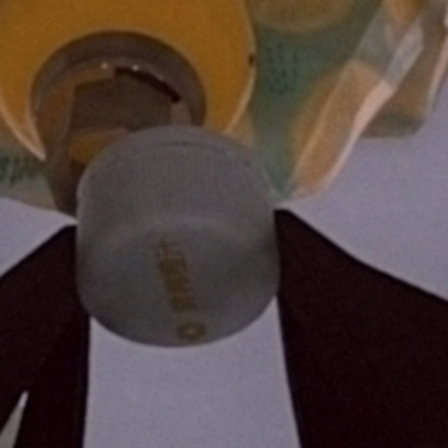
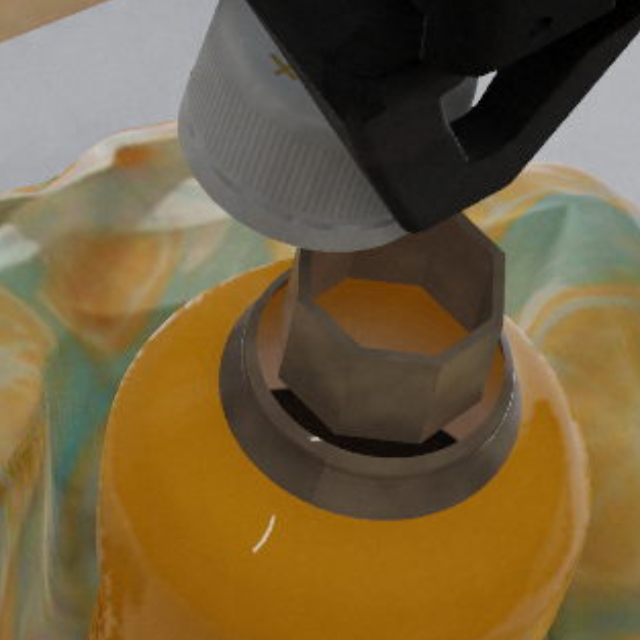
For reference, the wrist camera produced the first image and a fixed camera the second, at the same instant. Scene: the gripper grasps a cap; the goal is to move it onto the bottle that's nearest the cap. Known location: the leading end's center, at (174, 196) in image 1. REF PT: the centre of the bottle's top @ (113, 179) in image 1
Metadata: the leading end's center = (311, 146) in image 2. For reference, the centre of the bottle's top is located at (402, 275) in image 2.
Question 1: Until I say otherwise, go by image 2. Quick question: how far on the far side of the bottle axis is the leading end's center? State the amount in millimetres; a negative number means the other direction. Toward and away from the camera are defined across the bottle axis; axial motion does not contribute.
3
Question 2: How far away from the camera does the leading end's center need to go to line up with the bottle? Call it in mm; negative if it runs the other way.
-3
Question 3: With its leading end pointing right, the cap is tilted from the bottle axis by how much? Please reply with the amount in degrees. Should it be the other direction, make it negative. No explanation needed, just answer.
-4
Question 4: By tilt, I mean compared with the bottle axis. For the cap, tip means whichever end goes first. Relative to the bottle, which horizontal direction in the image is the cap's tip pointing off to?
Left
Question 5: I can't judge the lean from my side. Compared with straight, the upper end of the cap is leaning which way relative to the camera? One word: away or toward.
away
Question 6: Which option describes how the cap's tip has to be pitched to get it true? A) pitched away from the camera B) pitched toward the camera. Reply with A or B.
A
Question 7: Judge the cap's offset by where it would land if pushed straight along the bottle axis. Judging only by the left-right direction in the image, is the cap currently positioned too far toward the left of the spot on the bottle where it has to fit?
Yes
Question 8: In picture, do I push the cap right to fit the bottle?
Yes
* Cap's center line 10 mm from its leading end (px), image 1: (176, 242)
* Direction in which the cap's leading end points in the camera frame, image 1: [-0.06, -0.62, 0.78]
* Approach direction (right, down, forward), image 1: [-0.03, -0.52, 0.85]
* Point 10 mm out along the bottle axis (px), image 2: (416, 225)
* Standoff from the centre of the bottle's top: 16 mm
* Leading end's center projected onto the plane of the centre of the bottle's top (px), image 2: (292, 229)
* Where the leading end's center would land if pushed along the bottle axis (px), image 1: (172, 139)
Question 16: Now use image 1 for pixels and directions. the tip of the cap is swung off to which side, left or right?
left
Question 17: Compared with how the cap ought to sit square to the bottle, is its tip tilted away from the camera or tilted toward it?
Toward it
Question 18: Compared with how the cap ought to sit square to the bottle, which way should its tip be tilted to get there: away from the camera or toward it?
Away from the camera
